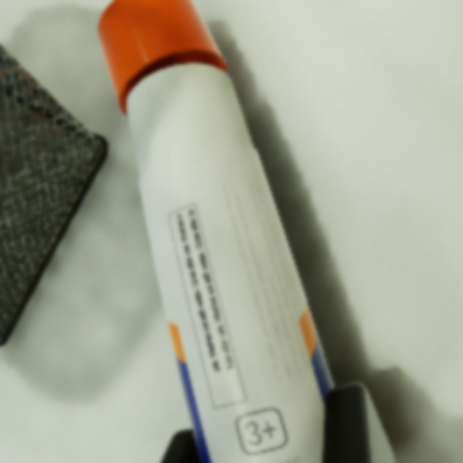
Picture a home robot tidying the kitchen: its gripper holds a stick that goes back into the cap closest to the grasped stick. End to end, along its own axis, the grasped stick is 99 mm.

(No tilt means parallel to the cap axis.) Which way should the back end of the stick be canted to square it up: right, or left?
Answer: It should be canted right.

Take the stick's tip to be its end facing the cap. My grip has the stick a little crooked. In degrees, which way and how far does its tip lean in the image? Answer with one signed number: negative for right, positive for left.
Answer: -7.2°

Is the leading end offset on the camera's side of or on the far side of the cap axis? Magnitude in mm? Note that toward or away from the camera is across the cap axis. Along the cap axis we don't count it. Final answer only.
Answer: 3 mm to the camera's side

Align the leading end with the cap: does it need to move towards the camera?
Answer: no
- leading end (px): x=180, y=98
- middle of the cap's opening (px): x=174, y=90
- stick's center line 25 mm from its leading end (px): x=205, y=197
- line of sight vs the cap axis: 54.9°
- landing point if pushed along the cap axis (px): x=173, y=83
